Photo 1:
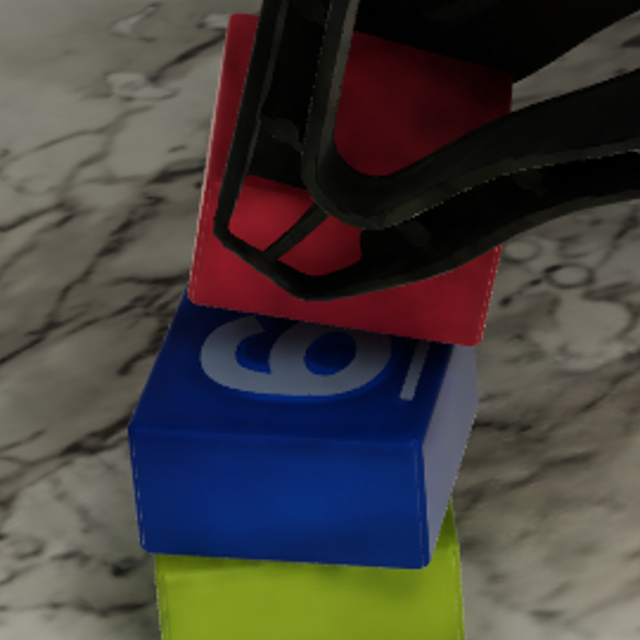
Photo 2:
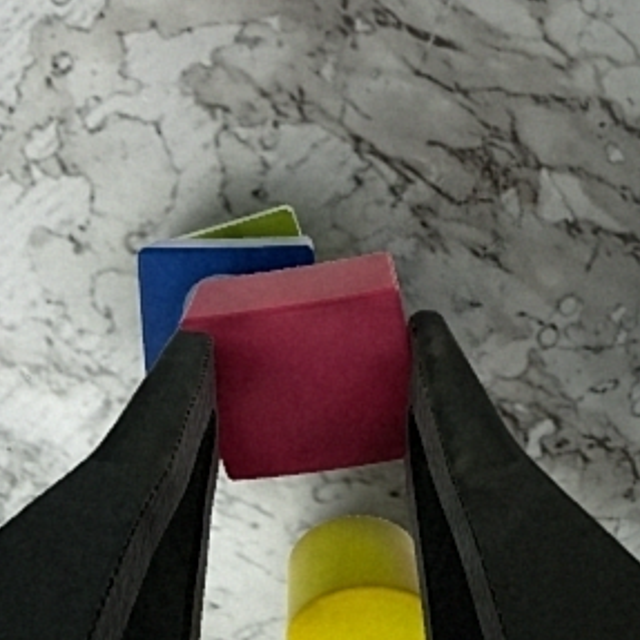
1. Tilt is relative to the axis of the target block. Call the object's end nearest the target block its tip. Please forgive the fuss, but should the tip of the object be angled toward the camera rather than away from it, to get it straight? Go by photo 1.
Yes
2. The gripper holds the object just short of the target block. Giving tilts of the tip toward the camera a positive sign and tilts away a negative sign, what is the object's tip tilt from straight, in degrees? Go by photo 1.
-6°
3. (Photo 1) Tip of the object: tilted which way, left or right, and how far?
12° to the left
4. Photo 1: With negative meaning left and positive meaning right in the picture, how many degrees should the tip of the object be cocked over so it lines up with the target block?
12°
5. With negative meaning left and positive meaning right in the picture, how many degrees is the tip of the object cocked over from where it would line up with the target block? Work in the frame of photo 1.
-12°
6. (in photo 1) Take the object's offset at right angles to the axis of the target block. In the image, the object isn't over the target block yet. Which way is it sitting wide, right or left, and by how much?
Right, 5 mm
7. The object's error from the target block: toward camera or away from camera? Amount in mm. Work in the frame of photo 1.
Away from camera, 13 mm.
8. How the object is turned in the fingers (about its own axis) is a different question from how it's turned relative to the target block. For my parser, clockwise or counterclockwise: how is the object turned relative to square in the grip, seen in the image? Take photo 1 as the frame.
counterclockwise
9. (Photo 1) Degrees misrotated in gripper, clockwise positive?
-10°
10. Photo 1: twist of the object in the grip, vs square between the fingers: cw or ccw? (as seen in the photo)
ccw
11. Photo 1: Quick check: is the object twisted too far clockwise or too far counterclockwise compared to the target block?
counterclockwise
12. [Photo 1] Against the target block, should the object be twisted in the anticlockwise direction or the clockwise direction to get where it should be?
clockwise
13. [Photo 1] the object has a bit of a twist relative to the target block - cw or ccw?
ccw
